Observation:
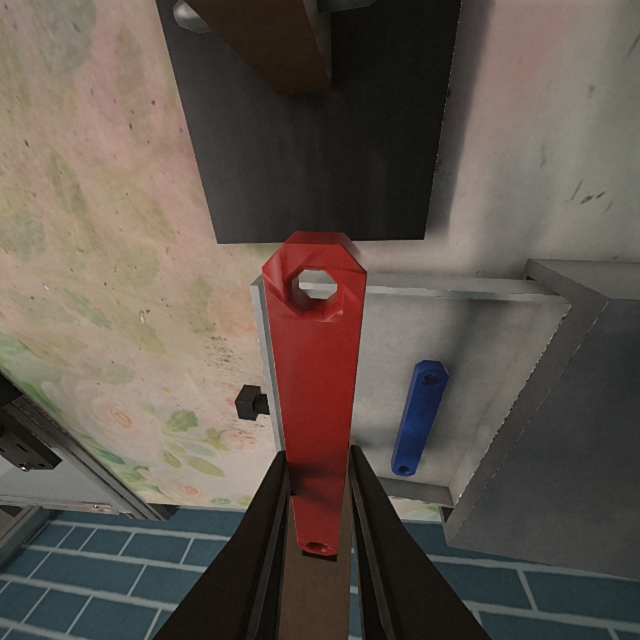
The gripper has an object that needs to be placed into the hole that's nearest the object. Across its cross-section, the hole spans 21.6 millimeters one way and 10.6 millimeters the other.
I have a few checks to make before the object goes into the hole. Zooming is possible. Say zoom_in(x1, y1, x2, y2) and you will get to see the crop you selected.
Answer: zoom_in(200, 450, 380, 630)
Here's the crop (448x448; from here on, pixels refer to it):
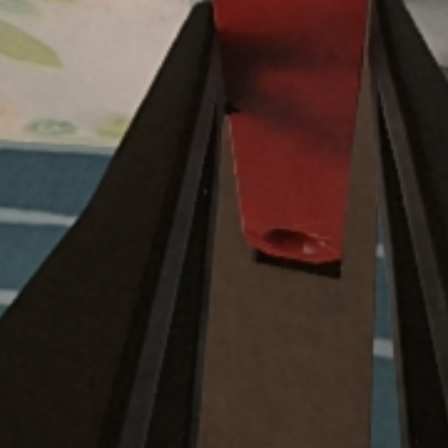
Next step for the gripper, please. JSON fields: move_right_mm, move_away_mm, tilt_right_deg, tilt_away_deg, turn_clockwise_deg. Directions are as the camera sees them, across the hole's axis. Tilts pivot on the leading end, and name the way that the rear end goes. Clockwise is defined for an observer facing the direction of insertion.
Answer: {"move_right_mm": 0.7, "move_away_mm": 6.4, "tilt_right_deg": 0, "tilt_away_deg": 2, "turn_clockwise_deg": 1}
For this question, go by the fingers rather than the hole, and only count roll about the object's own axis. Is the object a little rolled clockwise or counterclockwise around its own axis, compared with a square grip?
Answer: Clockwise
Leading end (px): [295, 230]
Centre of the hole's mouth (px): [298, 241]
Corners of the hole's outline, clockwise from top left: [259, 206], [344, 222], [340, 279], [250, 261]
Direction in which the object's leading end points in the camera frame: [0.00, 0.85, 0.53]
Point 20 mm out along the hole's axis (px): [298, 207]
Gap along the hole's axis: 27 mm
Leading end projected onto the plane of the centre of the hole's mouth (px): [296, 277]
